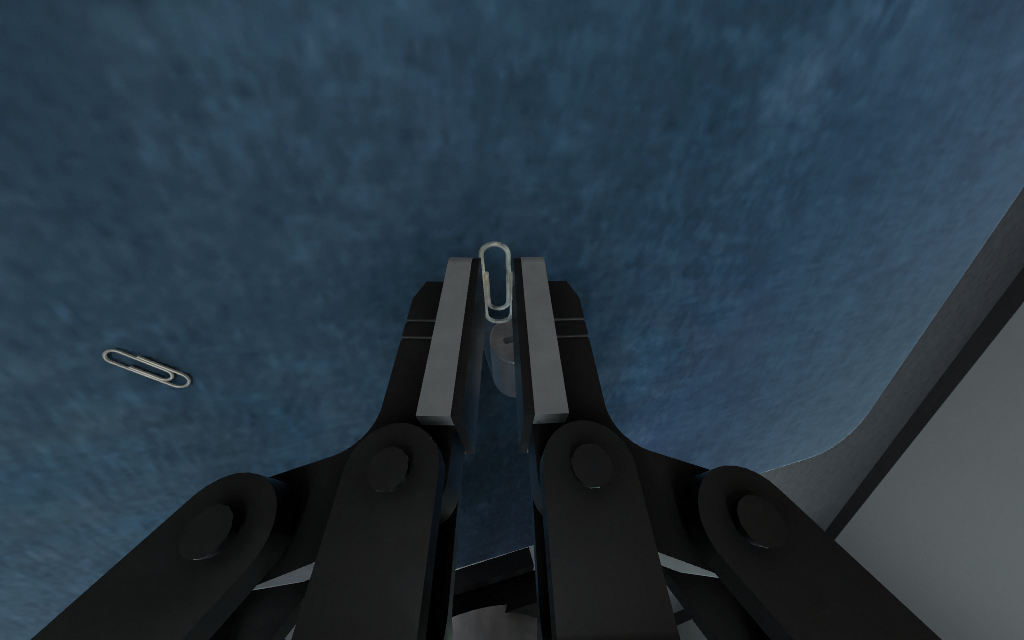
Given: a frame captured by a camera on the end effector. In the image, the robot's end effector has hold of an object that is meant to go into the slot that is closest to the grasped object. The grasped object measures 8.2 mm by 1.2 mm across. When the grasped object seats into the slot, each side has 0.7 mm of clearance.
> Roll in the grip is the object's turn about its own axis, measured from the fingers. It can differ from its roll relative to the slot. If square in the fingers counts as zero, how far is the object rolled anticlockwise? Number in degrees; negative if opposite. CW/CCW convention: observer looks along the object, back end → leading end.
1
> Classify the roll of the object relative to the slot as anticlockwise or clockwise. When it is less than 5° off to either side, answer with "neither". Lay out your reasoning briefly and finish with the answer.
Across its leading end, its midline runs from (488, 322) to (510, 322)
Matched to the slot, that would run from (488, 325) to (509, 320)
So it's rolled about 15° clockwise
Answer: Clockwise
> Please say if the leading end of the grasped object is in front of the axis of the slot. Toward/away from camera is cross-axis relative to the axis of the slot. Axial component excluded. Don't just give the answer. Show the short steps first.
Leading end at (499, 322), slot at (517, 337)
Gap along the axis ≈ 11.7 mm
Pushed straight in, it lands at (500, 344)
Its miss has a component of 6.2 px toward the viewer
Scale that way ≈ 2.6 px/mm
Offset = 6.2 / 2.6 = 2.4 mm
Answer: Yes
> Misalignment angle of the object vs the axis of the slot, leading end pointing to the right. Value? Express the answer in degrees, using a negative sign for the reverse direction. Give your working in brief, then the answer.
Leading end at (499, 322)
20 mm back along its center line: (497, 271)
If it were straight, that would be at (496, 272)
The difference has a component of 1.0 px to the right
At about 4.23 px/mm, that's 1.0 / 4.23 = 0.2 mm
Its back end leans asin(0.2 / 20) = 1° that way, so its leading end points to the left
Answer: -1
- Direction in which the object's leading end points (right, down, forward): [-0.01, 0.61, 0.79]
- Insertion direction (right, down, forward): [0.00, 0.60, 0.80]
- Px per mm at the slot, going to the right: 3.1
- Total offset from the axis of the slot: 6.0 mm
